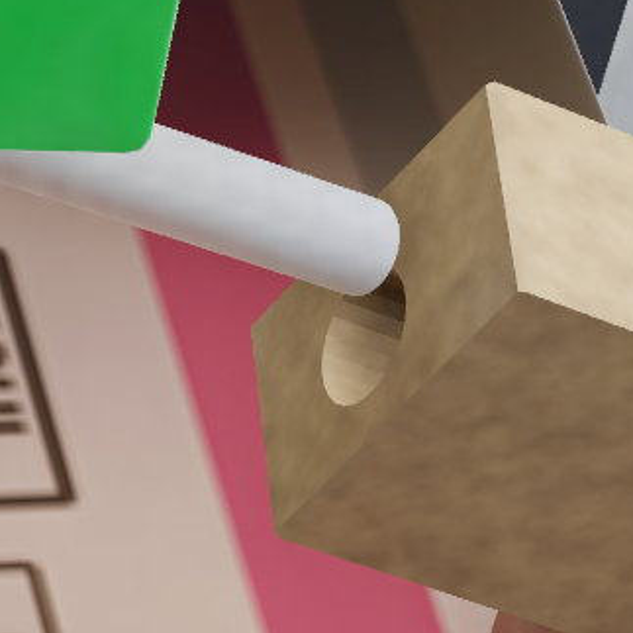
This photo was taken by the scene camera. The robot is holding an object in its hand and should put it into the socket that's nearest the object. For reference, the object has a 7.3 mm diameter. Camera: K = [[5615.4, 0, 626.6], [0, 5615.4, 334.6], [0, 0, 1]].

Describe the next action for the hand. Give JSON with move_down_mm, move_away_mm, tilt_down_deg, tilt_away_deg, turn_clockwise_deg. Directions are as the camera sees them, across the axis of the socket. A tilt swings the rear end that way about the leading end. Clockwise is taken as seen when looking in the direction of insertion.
{"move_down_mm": 6.1, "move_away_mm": 6.0, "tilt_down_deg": -1, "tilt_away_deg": 13, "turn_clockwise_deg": 0}
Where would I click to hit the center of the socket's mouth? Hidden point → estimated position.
[363, 335]
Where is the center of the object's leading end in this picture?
[363, 247]
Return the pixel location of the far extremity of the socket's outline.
[330, 322]
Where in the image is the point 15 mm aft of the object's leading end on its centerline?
[213, 197]
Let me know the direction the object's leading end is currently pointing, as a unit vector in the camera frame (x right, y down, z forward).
[0.67, 0.22, 0.70]
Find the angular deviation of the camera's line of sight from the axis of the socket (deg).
61°
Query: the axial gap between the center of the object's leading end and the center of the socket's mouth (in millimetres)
5.9 mm
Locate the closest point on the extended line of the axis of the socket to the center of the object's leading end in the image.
[297, 312]
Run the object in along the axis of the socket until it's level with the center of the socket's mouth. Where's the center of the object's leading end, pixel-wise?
[429, 271]
